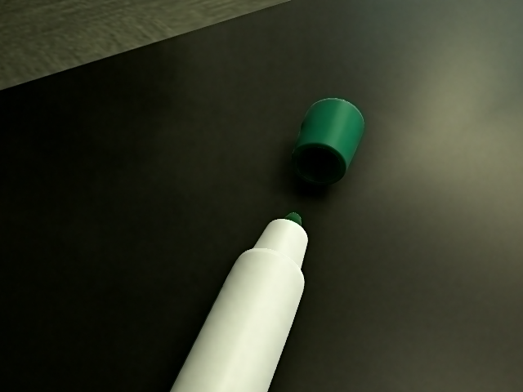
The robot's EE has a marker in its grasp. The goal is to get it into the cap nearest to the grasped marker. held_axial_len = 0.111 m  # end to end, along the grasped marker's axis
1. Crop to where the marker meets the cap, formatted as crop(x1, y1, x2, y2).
crop(170, 80, 430, 340)
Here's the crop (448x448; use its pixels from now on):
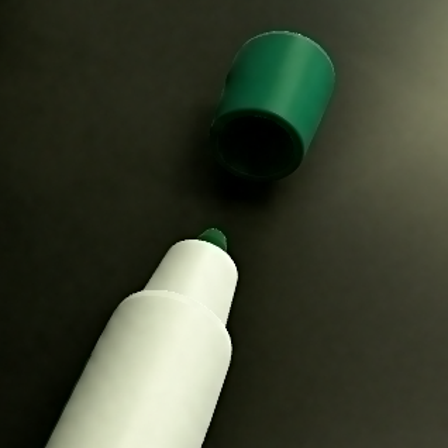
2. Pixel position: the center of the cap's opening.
x=255, y=147
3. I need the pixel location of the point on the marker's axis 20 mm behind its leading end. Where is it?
x=175, y=329
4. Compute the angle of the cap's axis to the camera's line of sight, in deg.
41
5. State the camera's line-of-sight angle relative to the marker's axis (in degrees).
45
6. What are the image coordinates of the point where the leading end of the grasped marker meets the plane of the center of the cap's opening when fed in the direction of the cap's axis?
x=255, y=140
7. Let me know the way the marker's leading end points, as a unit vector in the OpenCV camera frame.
[0.32, -0.62, 0.72]
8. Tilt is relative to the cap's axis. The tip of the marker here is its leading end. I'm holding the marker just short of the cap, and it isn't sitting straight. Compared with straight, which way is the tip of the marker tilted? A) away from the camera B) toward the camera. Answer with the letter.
A
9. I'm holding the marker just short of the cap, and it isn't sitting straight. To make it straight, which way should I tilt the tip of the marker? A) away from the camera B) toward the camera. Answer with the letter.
B
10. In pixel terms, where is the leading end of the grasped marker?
x=215, y=235
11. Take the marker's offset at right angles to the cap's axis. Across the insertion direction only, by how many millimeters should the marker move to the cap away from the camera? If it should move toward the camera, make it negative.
+1.5 mm
